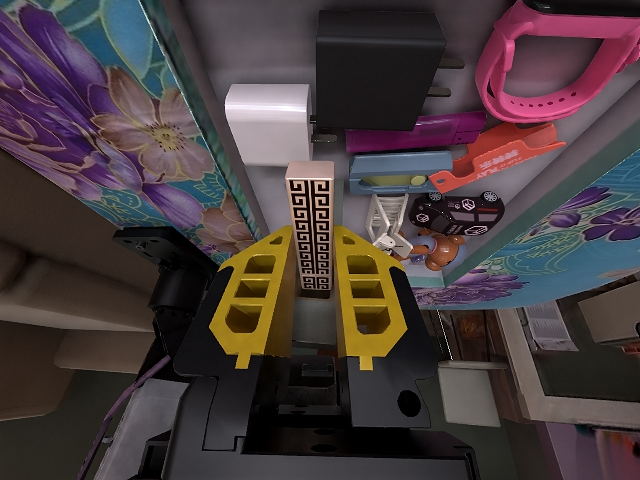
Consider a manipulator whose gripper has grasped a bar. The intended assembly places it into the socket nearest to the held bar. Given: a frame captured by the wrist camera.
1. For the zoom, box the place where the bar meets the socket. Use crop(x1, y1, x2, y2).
crop(250, 220, 370, 340)
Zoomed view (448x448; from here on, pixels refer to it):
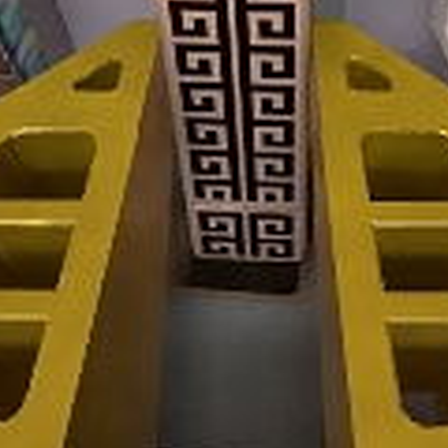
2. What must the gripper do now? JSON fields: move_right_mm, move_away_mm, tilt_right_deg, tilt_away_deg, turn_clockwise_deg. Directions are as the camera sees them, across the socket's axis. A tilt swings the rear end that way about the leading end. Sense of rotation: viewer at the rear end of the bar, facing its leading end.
{"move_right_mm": -2.2, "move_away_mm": -1.5, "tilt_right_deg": -1, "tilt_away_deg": -12, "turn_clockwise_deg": 2}
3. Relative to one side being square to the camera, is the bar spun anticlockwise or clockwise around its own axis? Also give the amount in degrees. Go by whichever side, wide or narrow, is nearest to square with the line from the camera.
clockwise, 7°
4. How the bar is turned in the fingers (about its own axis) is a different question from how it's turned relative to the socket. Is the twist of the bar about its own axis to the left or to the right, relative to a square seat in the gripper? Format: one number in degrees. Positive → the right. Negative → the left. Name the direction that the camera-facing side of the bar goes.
-2
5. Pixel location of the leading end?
(250, 230)
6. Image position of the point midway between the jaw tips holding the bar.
(240, 37)
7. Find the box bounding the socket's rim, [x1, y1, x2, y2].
[171, 200, 303, 296]
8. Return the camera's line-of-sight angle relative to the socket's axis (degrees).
18°
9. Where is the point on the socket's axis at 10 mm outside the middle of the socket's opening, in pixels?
(236, 227)
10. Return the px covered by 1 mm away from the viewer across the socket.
5.7
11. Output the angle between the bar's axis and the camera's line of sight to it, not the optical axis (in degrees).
32°
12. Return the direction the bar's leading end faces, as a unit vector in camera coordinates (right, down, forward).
[0.02, 0.66, 0.75]
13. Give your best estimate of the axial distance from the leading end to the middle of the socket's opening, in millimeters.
3 mm
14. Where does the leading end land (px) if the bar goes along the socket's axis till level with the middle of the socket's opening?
(250, 236)
